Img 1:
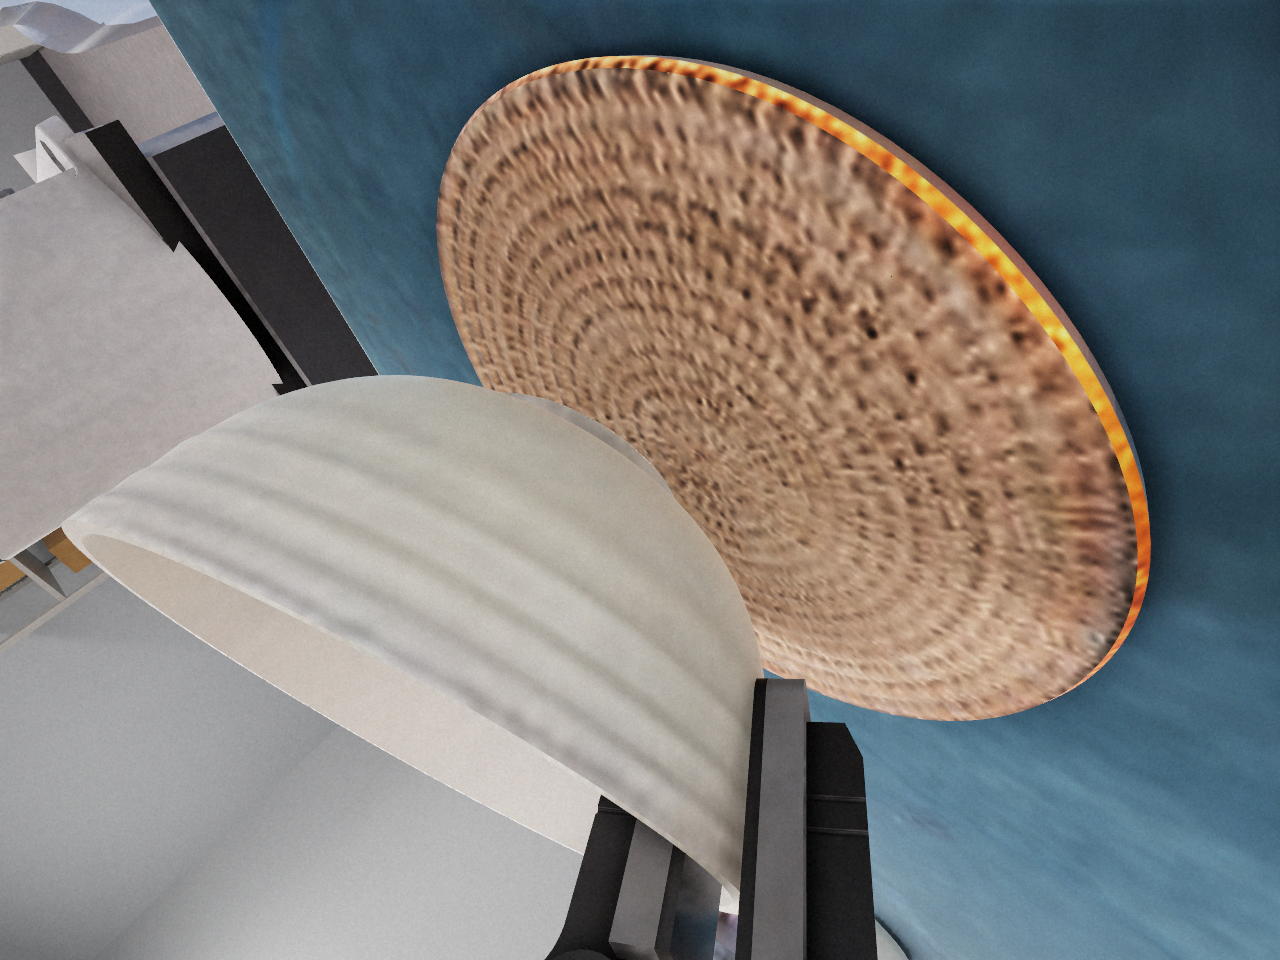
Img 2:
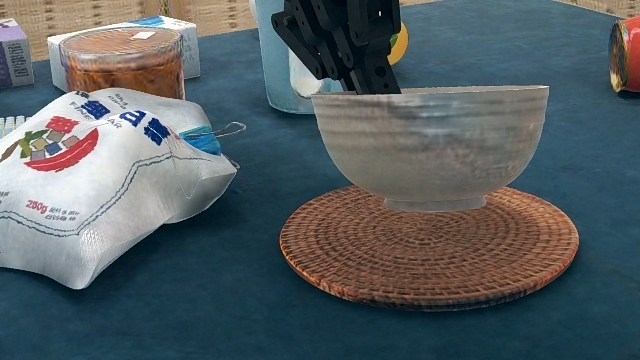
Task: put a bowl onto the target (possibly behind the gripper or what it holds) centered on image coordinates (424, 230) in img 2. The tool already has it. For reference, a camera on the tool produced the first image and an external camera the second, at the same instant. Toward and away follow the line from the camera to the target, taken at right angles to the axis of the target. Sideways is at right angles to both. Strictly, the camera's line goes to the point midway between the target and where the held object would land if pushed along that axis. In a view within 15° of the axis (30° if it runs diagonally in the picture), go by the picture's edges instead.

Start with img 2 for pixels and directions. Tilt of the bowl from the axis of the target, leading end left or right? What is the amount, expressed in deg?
Right, 1 degree

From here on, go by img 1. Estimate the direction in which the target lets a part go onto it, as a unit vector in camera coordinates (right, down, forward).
[0.63, -0.63, 0.46]

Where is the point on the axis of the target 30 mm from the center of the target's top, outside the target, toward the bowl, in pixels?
(604, 552)

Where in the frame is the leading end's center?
(569, 480)

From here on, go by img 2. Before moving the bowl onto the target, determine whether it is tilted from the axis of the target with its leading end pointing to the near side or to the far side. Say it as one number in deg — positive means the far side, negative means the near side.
-15

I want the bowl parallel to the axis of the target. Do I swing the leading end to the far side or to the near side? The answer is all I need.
Far side

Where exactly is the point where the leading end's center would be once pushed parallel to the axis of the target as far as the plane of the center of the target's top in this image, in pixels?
(434, 243)

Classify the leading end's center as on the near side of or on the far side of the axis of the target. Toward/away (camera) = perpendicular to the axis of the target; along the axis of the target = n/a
Near side

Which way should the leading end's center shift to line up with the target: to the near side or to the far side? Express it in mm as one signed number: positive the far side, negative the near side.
16.7

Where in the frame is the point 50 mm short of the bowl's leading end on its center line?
(431, 104)

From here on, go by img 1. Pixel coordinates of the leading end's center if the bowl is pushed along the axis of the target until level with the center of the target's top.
(633, 421)

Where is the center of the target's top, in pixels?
(697, 457)

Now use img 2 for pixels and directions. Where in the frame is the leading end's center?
(434, 205)
